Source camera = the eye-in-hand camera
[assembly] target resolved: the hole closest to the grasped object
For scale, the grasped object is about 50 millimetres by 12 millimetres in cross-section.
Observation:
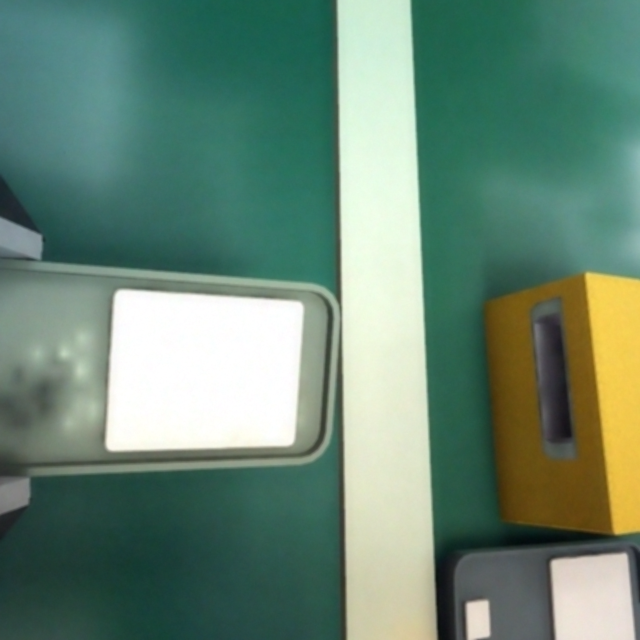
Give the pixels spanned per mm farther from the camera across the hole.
1.9

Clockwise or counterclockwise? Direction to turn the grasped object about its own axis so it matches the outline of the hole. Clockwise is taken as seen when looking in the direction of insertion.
Counterclockwise

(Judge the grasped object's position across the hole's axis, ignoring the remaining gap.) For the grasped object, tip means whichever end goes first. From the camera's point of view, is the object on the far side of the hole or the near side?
The near side

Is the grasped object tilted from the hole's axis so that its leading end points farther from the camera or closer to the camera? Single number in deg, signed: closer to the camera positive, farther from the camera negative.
4

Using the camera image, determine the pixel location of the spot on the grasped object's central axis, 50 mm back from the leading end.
x=151, y=368

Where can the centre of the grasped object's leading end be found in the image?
x=327, y=372

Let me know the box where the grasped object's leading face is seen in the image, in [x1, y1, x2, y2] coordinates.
[315, 300, 341, 448]

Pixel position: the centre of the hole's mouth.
x=552, y=378

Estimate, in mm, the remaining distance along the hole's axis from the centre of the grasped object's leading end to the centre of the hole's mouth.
118 mm

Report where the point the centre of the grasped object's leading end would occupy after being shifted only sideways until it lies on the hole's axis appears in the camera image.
x=290, y=370

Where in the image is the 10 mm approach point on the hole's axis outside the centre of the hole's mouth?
x=534, y=377

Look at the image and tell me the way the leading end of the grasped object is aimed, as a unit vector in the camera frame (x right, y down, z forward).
[0.91, 0.05, 0.41]

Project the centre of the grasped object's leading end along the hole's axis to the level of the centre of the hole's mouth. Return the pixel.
x=604, y=380

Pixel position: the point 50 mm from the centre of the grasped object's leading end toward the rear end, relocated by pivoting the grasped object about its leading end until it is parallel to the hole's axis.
x=154, y=367
